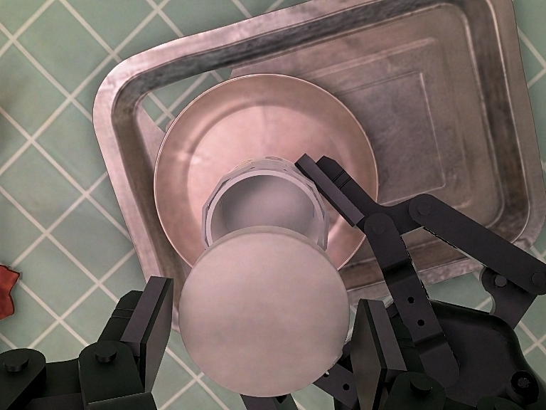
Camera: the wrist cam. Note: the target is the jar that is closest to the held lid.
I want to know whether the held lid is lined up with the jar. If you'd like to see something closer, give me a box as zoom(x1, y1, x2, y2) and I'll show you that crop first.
zoom(160, 90, 480, 410)
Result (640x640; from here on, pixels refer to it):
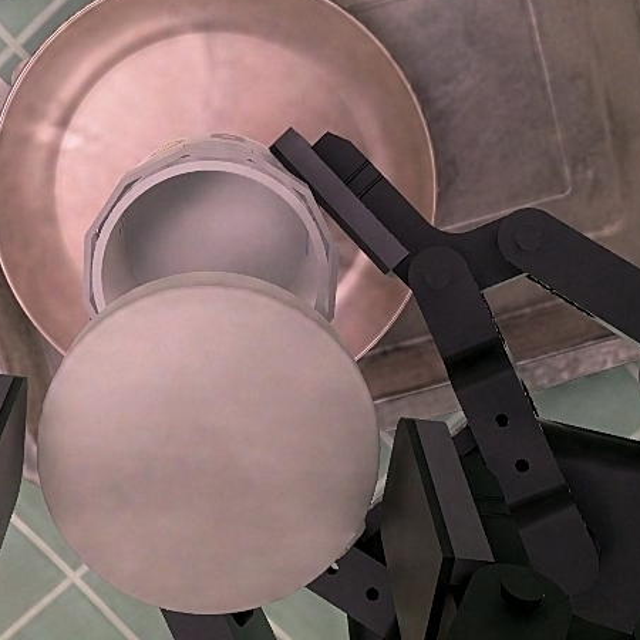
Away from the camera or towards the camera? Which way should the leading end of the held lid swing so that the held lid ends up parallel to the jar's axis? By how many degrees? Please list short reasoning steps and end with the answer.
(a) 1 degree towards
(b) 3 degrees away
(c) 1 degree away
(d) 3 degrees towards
If it were straight, the held lid would be seen about 23° from end-on
It's seen about 20° from end-on
Its rear end leans 23 - 20 = 3° towards the camera, so its leading end points away from the camera
Answer: d
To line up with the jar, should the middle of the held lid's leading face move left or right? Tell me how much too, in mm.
Left, 2.3 mm
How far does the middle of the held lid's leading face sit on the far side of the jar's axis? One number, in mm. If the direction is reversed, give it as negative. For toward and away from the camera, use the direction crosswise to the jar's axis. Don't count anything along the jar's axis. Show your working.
Leading end at (219,437), jar at (210,278)
Gap along the axis ≈ 34.9 mm
Pushed straight on, it lands at (219,367)
Its miss has a component of 89.5 px away from the camera
Scale that way ≈ 4.95 px/mm
Offset = 89.5 / 4.95 = 18.1 mm
Answer: 18.1
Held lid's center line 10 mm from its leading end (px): (219,459)
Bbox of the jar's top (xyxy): [92, 161, 327, 389]
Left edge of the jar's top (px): (90,275)
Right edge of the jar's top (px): (329,281)
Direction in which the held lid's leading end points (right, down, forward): [0.00, -0.15, 0.99]
